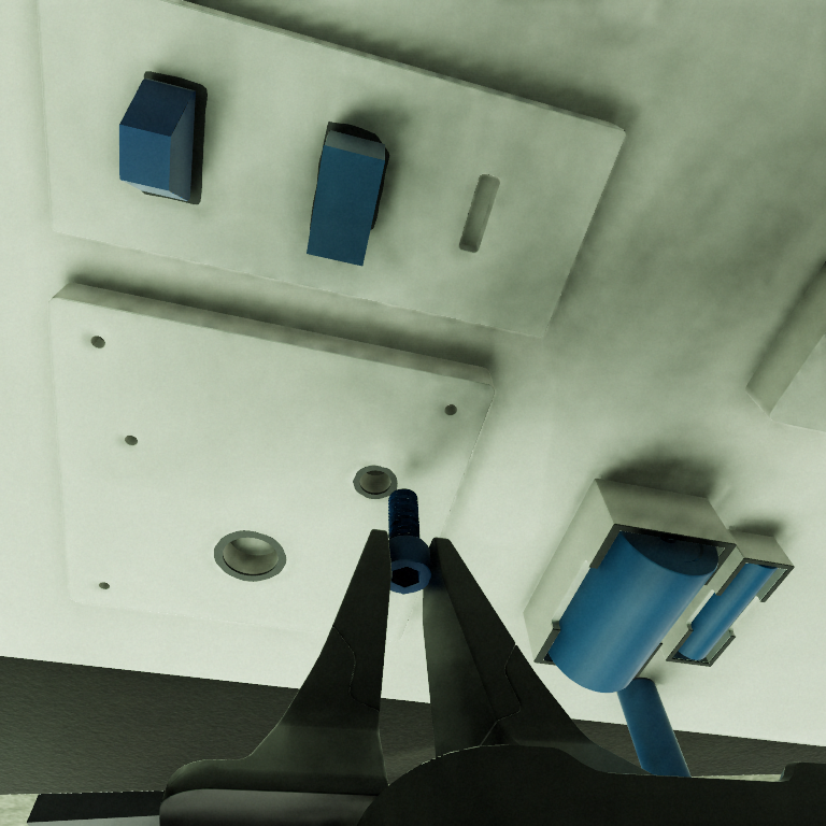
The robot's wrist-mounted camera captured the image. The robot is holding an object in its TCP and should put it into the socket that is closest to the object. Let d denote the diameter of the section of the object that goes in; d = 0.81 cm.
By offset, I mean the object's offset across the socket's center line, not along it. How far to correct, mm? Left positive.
7.8 mm
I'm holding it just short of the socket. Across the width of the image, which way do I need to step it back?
To the left.
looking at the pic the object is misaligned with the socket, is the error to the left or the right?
to the right
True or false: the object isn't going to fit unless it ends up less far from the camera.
False
